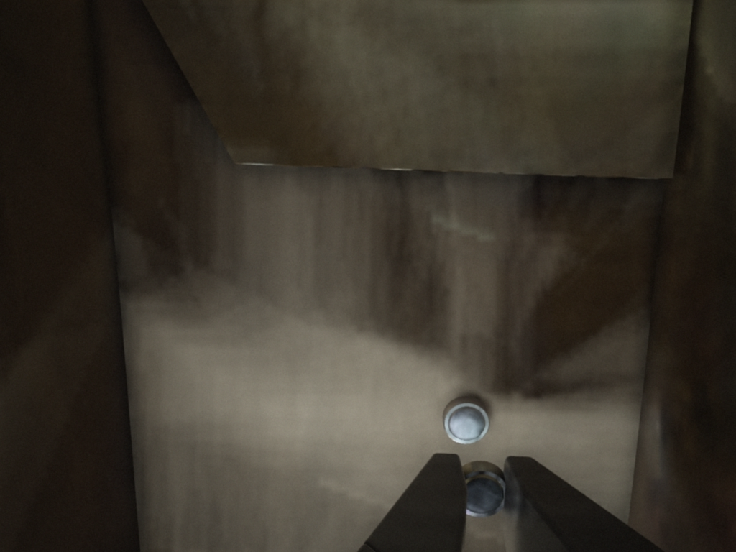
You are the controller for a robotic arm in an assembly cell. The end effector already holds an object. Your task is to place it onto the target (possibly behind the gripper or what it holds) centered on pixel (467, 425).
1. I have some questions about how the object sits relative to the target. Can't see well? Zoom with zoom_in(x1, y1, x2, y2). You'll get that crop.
zoom_in(390, 380, 540, 530)
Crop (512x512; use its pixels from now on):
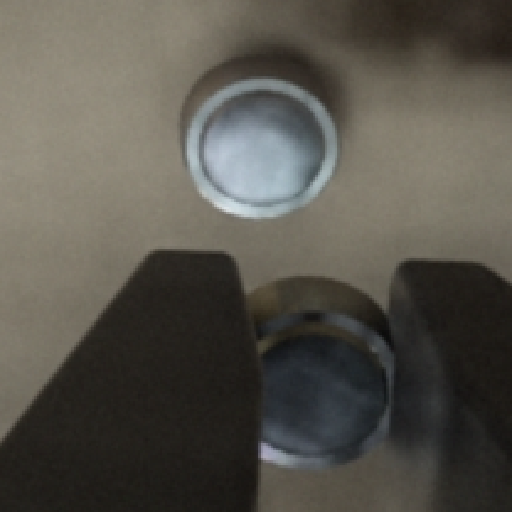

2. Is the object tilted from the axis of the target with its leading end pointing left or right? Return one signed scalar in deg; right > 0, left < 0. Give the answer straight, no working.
1

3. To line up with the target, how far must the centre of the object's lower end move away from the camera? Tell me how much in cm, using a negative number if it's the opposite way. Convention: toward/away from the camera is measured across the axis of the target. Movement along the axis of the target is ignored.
-0.19

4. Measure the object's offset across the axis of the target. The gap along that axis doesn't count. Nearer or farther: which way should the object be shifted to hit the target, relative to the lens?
Nearer

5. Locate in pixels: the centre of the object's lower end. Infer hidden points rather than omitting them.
(305, 355)

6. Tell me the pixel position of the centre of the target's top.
(263, 153)

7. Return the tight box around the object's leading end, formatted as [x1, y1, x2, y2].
[211, 270, 400, 437]

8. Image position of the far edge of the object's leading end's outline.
(323, 436)

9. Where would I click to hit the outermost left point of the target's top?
(185, 168)

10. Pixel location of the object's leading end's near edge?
(287, 272)

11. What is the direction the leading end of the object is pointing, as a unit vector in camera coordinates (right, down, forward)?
[0.06, -0.24, 0.97]

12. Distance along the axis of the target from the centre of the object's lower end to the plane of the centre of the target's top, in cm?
1.73 cm

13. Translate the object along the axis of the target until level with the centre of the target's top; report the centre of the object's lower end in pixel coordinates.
(268, 184)
